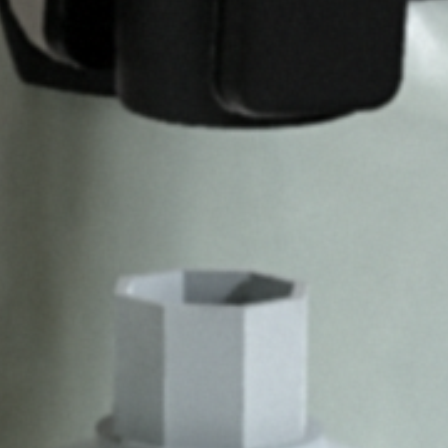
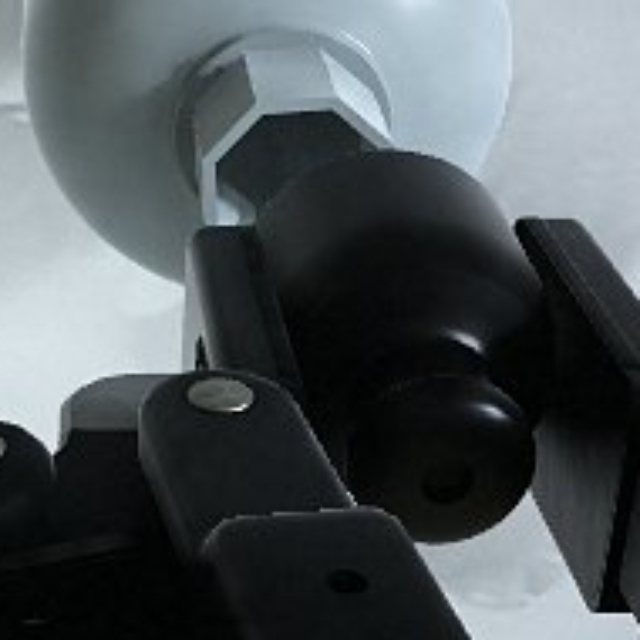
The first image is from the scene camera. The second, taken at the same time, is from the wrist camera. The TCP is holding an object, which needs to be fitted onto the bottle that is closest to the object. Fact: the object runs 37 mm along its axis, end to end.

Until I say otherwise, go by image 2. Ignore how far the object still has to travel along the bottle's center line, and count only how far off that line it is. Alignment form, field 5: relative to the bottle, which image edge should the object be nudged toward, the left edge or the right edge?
Left edge

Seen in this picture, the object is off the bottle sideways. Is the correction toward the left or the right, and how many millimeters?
Toward the left, 4.7 mm

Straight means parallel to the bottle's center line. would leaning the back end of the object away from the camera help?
no

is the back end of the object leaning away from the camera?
yes

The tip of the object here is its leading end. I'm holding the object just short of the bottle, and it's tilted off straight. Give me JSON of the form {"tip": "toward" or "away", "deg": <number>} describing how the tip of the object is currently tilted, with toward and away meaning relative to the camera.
{"tip": "toward", "deg": 2}
